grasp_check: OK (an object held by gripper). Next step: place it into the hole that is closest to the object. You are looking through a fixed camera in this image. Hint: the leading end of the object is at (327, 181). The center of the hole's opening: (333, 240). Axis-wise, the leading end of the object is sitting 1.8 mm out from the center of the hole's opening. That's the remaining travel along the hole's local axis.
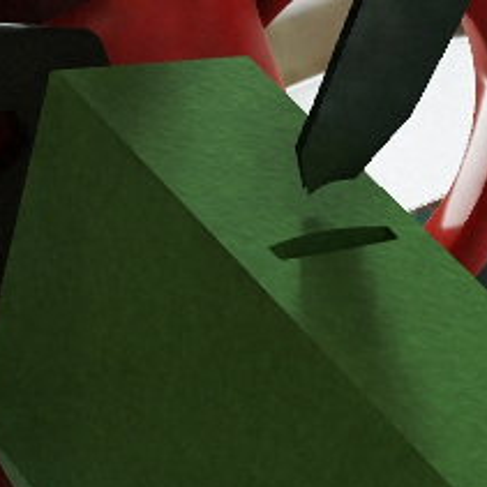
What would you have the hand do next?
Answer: Swing the object's tail end 4.4° left and 18.6° away from the camera, pivoting on its leading end. Shift the object 0.003 m right and 0.007 m toward the camera. Then slide it straight in.
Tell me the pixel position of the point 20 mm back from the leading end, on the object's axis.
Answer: (390, 53)
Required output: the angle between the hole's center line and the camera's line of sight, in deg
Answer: 58.2°
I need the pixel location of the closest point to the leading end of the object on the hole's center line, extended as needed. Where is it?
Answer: (338, 226)
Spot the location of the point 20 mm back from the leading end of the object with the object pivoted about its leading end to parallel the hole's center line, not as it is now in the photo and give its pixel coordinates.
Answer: (388, 9)
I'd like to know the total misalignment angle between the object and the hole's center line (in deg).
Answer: 19.1°
